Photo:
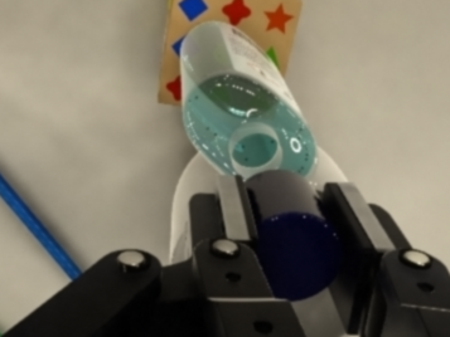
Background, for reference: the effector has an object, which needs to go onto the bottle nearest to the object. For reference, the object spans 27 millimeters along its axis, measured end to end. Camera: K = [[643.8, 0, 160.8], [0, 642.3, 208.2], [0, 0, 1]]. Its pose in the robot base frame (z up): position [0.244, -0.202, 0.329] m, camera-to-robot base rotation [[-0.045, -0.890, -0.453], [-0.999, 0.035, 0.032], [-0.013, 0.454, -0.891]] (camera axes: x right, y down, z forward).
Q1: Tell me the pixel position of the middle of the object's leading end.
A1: [273, 209]
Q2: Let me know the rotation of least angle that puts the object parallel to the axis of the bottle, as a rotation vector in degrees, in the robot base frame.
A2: [-1, 0, 0]
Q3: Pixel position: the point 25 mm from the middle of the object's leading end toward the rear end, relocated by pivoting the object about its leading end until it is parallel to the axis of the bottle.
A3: [289, 257]
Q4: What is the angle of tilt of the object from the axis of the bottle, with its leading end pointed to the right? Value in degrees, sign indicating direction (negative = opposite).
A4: -1
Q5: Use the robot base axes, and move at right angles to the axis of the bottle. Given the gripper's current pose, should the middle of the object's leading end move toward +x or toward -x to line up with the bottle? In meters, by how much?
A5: +x, 0.006 m
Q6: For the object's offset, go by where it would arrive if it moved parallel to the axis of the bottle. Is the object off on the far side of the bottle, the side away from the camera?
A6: Yes
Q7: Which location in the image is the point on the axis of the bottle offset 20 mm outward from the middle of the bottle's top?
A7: [262, 171]
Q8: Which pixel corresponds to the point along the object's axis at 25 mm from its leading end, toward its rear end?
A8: [290, 257]
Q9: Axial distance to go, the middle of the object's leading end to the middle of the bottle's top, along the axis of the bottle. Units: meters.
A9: 0.032 m
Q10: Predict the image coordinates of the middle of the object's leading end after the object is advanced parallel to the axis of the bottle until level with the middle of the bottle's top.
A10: [259, 162]
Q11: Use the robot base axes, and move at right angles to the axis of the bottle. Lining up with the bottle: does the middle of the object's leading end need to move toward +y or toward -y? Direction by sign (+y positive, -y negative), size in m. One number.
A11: 0.002
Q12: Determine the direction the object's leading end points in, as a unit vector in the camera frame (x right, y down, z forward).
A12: [0.00, -0.45, 0.89]
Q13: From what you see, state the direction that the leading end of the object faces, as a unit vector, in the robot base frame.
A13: [-0.01, 0.01, -1.00]
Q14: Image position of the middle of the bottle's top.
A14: [254, 145]
